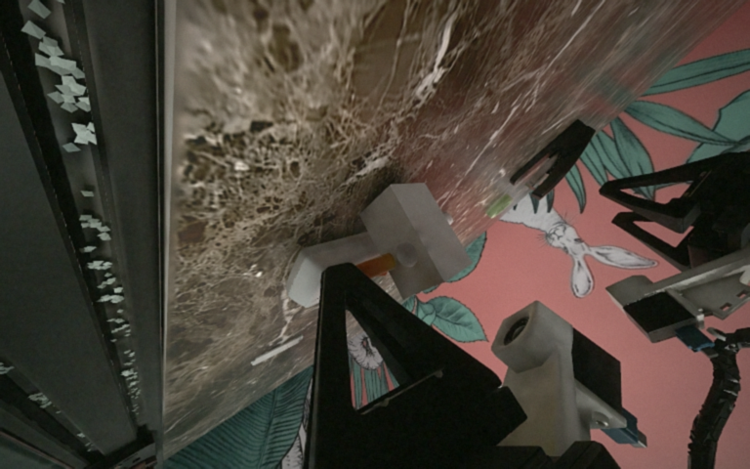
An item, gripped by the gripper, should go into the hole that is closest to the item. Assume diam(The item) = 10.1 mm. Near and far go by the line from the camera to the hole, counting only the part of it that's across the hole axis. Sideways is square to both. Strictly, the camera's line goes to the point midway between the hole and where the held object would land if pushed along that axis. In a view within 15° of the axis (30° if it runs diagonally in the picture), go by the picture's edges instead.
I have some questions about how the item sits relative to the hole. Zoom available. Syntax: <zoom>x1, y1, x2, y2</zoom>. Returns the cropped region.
<zoom>350, 230, 450, 330</zoom>
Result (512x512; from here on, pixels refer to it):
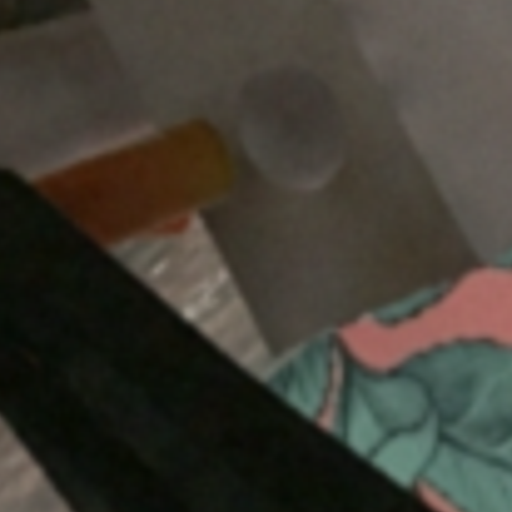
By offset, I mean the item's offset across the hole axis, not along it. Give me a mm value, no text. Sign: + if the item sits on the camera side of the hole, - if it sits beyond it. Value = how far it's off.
-10
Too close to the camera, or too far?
Too far.
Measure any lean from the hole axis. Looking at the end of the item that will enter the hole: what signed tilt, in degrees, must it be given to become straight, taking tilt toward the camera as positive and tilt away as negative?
-14°
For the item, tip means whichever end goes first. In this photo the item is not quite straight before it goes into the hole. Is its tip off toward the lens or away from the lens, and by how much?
Toward the lens, 14°
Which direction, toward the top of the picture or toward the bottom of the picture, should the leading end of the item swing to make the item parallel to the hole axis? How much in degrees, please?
0°
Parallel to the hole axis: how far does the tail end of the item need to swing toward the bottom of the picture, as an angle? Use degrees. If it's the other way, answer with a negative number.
0
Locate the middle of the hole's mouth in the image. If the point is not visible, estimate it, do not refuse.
x=289, y=126
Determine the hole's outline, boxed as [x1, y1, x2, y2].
[236, 61, 345, 189]
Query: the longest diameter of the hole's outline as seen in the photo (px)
133
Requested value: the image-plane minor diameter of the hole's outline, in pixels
103
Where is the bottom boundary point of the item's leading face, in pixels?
x=232, y=194
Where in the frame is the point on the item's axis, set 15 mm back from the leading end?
x=110, y=197
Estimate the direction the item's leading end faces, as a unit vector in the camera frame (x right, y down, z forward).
[0.81, -0.26, 0.52]
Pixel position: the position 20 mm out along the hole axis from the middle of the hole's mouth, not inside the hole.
x=171, y=173
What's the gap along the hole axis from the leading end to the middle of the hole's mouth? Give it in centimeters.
0.2 cm
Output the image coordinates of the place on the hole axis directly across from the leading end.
x=280, y=129
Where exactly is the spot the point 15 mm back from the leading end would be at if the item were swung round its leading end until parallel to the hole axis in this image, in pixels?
x=128, y=189
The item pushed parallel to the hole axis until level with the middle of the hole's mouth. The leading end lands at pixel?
x=225, y=150
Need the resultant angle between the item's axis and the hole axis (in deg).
14
